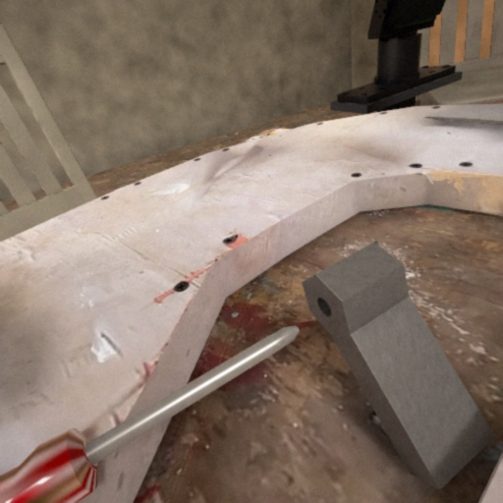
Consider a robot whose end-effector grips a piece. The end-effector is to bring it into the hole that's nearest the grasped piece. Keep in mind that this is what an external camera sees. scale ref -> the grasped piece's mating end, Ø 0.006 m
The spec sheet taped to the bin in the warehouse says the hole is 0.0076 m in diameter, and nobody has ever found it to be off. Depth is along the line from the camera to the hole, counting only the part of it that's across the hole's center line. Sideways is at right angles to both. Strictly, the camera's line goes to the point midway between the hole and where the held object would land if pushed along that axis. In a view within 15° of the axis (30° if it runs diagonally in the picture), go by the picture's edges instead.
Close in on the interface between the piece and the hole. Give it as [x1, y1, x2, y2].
[230, 250, 370, 390]
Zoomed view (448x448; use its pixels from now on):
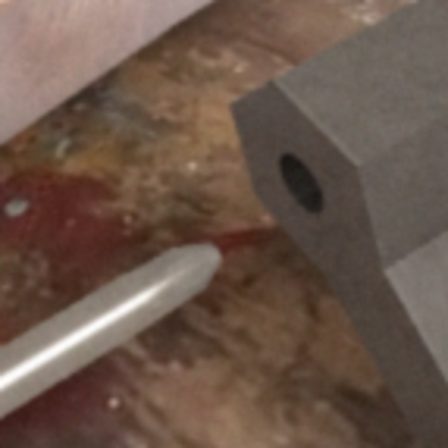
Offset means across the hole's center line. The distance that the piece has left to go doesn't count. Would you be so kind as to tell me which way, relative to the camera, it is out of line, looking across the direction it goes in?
Away from the camera
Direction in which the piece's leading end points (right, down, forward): [0.85, -0.42, 0.31]
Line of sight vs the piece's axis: 71 degrees
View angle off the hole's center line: 65 degrees
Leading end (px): [216, 251]
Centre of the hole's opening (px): [301, 183]
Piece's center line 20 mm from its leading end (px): [60, 345]
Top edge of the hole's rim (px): [282, 154]
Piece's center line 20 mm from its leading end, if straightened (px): [60, 345]
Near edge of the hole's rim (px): [313, 175]
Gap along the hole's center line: 12 mm
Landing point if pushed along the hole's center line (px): [302, 199]
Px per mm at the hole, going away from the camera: 3.8
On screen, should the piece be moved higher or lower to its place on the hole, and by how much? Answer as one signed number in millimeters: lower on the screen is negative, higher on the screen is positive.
+2 mm
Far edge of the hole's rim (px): [289, 191]
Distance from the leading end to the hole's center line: 3 mm
